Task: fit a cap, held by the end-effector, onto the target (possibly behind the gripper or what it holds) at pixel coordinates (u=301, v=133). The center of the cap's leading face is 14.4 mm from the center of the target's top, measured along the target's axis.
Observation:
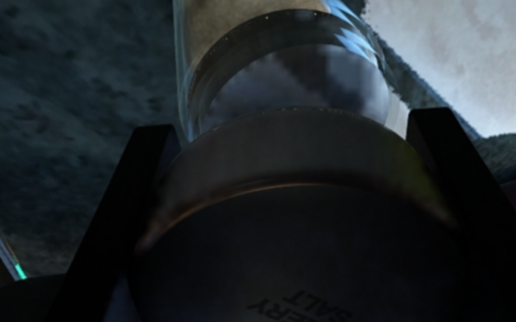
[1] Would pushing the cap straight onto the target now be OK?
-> Not yet. Swing the cap's rear end 11 degrees right and 11 degrees away from the camera, pivoting on its leading end. Shift the cap 6.7 mm right and 4.4 mm toward the camera. Then guide it straight on.
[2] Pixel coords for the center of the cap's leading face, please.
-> [294, 223]
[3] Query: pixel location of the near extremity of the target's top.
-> [272, 45]
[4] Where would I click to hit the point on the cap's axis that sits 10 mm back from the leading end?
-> [297, 279]
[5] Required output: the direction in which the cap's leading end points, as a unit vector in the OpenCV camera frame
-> [-0.02, -0.47, 0.88]
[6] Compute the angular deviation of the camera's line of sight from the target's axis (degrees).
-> 45 degrees
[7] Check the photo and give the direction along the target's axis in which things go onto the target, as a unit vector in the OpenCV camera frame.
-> [-0.25, -0.56, 0.79]
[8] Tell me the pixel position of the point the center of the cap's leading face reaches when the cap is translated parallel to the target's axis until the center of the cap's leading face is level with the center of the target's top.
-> [274, 161]
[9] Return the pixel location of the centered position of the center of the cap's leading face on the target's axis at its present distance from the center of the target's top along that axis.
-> [328, 192]
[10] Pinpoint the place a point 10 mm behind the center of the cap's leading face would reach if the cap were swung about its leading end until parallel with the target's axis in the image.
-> [313, 282]
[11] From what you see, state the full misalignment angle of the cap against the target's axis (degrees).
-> 15 degrees
